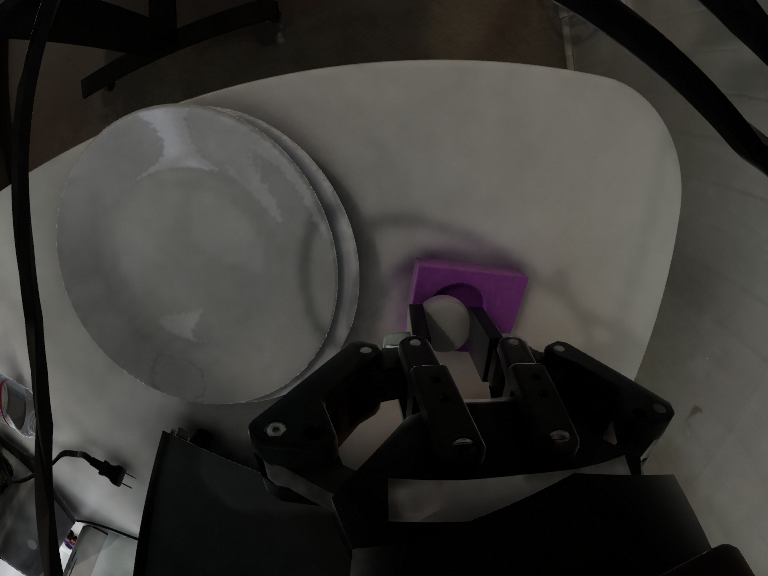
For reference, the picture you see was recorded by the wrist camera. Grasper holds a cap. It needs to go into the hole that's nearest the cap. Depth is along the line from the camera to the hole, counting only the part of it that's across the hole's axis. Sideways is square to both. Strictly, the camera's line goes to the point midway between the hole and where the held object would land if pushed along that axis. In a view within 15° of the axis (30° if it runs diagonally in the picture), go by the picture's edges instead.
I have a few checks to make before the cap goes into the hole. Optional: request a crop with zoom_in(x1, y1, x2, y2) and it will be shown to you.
zoom_in(350, 250, 520, 420)
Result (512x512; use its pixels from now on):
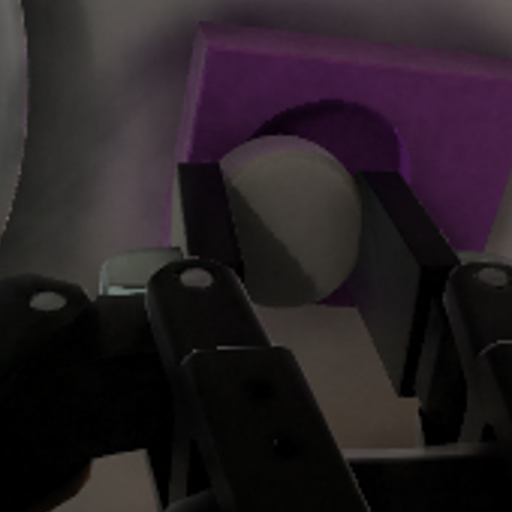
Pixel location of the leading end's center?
(276, 217)
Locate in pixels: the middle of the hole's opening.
(319, 187)
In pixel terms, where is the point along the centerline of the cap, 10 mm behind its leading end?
(289, 231)
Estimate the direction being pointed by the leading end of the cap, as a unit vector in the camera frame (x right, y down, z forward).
[-0.06, -0.14, 0.99]
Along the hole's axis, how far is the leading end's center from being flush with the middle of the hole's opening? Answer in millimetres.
4.7 mm
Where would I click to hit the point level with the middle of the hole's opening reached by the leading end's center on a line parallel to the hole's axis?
(270, 203)
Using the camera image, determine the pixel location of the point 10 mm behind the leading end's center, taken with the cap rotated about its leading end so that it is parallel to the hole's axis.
(288, 248)
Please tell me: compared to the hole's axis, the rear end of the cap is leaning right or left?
Right
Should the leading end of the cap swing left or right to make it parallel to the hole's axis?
Right
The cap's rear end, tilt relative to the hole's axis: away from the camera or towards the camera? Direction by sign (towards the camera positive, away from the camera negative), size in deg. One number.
15
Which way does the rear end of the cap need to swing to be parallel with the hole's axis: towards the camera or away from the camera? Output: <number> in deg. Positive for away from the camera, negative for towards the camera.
15
